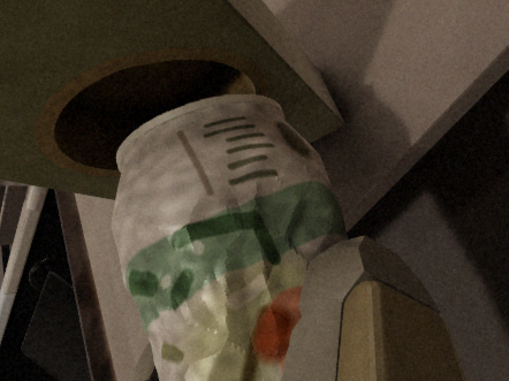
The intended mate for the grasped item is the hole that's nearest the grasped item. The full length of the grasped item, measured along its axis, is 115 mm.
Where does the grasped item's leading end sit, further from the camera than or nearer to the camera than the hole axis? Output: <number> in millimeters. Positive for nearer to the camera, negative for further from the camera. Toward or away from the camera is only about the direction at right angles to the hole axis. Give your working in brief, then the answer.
Leading end at [202, 138], hole at [162, 122]
Gap along the axis ≈ 10.5 mm
Pushed straight in, it lands at [194, 111]
Its miss has a component of 1.8 px nearer to the camera
Scale that way ≈ 1.51 px/mm
Offset = 1.8 / 1.51 = 1.2 mm
Answer: 1.2

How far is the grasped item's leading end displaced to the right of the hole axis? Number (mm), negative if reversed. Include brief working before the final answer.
Leading end at [202, 138], hole at [162, 122]
Gap along the axis ≈ 10.5 mm
Pushed straight in, it lands at [194, 111]
Its miss has a component of 33.7 px to the right
Scale that way ≈ 3.02 px/mm
Offset = 33.7 / 3.02 = 11.2 mm
Answer: 11.2

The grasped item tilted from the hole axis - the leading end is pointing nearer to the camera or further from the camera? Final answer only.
nearer

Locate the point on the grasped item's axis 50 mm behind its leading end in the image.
[252, 297]

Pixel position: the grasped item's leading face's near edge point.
[195, 99]

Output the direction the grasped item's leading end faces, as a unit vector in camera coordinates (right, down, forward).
[-0.32, -0.86, 0.40]

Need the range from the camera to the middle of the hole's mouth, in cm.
14.5 cm

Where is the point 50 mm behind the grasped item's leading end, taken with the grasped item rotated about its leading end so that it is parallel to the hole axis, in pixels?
[251, 296]
